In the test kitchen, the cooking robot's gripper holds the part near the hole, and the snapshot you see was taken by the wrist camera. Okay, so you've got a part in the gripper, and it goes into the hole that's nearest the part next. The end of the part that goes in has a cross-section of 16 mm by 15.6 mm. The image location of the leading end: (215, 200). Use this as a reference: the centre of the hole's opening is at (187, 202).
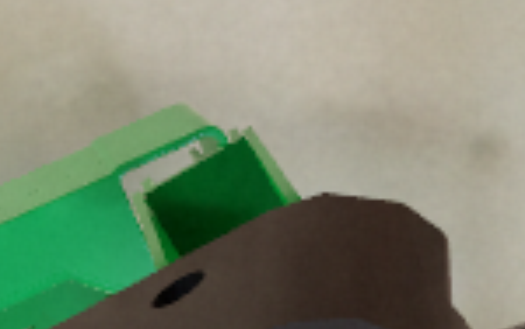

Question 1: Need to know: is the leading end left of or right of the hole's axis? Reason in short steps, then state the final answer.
Leading end at (215, 200), hole at (187, 202)
Gap along the axis ≈ 16.8 mm
Pushed straight in, it lands at (194, 179)
Its miss has a component of 7.1 px right
Scale that way ≈ 6.52 px/mm
Offset = 7.1 / 6.52 = 1.1 mm
So: right
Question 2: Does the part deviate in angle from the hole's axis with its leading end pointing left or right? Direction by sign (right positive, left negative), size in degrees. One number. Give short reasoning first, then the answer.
Leading end at (215, 200)
10 mm back along its center line: (223, 216)
If it were straight, that would be at (229, 213)
The difference has a component of 5.4 px left
At about 7.08 px/mm, that's 5.4 / 7.08 = 0.8 mm
Its rear end leans asin(0.8 / 10) = 5° that way, so its leading end points right
So: 5
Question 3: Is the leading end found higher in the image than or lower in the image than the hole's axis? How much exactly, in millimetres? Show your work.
Leading end at (215, 200), hole at (187, 202)
Gap along the axis ≈ 16.8 mm
Pushed straight in, it lands at (194, 179)
Its miss has a component of 23.0 px up in the image
Scale that way ≈ 6.5 px/mm
Offset = 23.0 / 6.5 = 3.5 mm
So: 3.5 mm higher
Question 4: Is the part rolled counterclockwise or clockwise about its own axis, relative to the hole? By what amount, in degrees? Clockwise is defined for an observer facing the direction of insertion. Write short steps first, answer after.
Across its leading end, its midline runs from (168, 227) to (262, 172)
Matched to the hole, that would run from (165, 221) to (265, 178)
So it's rolled about 7° counterclockwise
So: 7° counterclockwise
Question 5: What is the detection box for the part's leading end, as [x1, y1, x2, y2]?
[140, 126, 288, 272]
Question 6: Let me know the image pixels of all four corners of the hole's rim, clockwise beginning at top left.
(117, 176), (215, 132), (255, 228), (160, 271)
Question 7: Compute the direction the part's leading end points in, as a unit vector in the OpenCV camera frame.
[-0.21, -0.31, 0.93]
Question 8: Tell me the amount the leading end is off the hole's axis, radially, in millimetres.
3.7
